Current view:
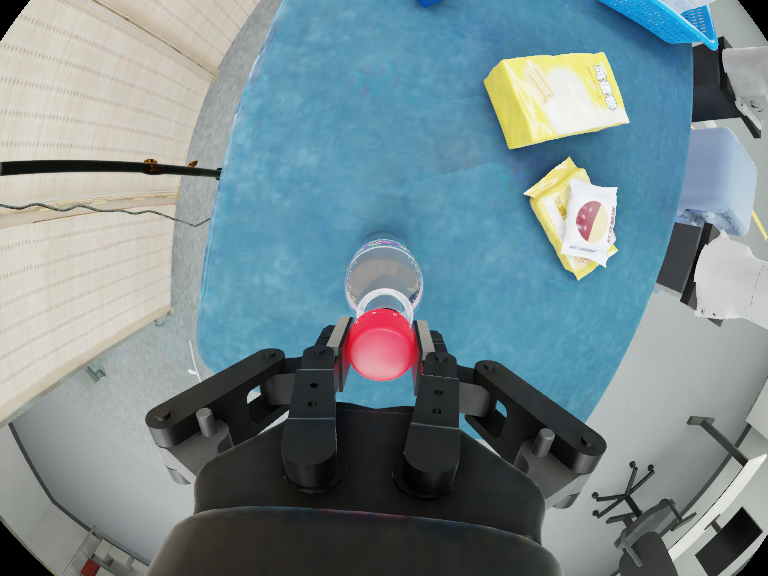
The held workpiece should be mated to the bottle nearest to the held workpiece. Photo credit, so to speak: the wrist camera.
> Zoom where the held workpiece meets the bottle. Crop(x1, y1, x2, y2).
crop(320, 280, 430, 390)
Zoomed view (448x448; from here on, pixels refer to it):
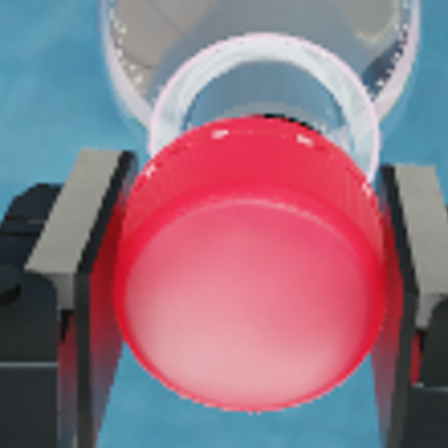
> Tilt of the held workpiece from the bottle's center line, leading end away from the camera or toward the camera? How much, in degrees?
toward, 4°
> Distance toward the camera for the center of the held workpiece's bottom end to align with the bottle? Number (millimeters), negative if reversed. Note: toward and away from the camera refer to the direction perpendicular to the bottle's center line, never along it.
-1.6
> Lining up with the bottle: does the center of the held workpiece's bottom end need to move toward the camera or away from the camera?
away
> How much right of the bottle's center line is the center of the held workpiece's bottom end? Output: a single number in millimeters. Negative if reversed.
-1.8
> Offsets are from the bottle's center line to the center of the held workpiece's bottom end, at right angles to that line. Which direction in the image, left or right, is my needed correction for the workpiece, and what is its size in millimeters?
Right, 1.8 mm
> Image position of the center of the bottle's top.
(266, 191)
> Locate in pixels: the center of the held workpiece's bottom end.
(252, 233)
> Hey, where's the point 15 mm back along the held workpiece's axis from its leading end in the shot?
(249, 301)
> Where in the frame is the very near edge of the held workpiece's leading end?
(250, 116)
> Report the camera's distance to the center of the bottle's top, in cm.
16.8 cm
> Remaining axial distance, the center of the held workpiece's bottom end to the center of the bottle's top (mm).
16.4 mm
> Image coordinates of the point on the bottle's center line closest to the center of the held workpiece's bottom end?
(267, 245)
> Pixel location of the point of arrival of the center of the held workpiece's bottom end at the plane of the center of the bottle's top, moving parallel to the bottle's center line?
(252, 180)
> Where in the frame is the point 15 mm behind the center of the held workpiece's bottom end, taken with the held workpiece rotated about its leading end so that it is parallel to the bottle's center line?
(252, 292)
